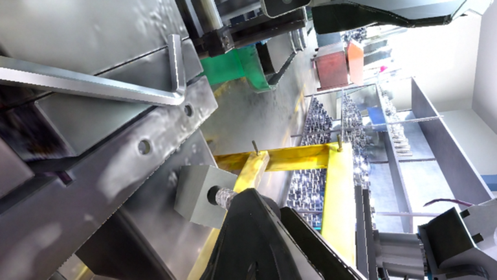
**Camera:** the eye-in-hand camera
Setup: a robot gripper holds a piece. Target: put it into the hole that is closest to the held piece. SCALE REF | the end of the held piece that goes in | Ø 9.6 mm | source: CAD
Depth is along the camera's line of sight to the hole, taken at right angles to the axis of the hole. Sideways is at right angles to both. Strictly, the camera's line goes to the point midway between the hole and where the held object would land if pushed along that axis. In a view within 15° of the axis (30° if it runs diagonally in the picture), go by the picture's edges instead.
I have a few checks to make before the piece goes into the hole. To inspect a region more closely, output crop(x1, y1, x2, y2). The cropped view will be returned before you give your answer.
crop(180, 160, 280, 260)
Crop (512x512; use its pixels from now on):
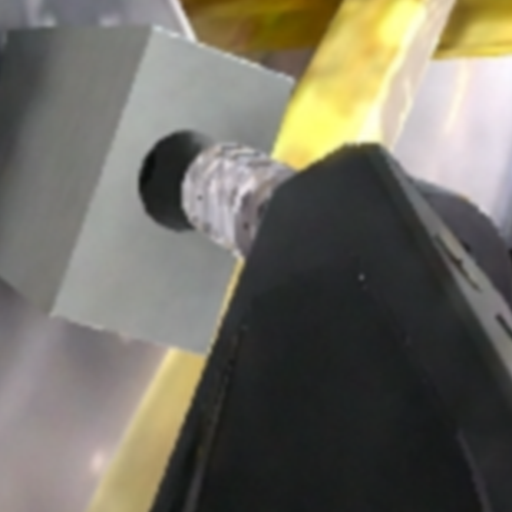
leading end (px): [223, 188]
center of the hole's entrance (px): [186, 180]
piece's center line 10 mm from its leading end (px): [256, 206]
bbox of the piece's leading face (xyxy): [179, 142, 266, 235]
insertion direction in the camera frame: [-0.46, 0.10, 0.88]
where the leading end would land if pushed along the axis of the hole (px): [204, 182]
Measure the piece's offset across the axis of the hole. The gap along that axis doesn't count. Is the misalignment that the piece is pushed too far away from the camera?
Yes
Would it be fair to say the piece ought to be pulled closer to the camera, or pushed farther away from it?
pulled
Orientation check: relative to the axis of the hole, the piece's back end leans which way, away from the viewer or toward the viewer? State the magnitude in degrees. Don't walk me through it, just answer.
toward, 2°
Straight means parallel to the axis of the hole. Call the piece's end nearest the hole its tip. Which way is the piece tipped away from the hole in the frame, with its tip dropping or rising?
rising
